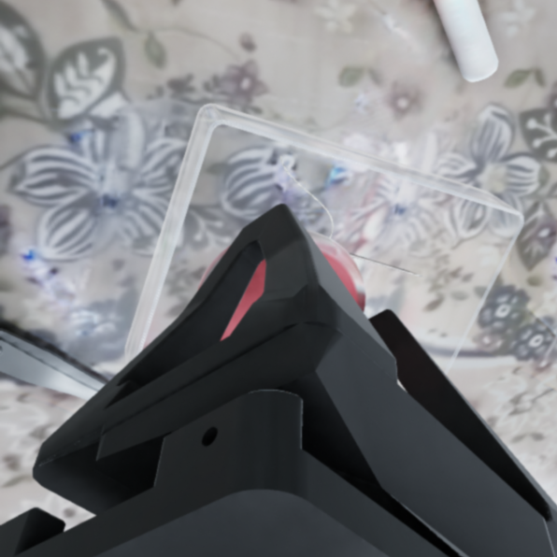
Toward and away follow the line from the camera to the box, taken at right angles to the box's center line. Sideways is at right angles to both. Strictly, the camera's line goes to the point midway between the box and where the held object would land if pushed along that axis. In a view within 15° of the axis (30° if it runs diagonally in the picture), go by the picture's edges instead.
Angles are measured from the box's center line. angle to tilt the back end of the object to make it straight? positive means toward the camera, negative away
+2.4°

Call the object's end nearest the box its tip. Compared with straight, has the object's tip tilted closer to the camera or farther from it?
Closer to the camera.

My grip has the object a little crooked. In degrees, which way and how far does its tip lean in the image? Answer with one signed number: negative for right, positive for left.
-8.7°

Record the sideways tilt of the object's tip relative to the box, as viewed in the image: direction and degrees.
Right, 8.7°

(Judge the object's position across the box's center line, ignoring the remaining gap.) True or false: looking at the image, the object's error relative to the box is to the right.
False

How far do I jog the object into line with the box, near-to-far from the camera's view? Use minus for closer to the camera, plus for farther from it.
+13.8 mm
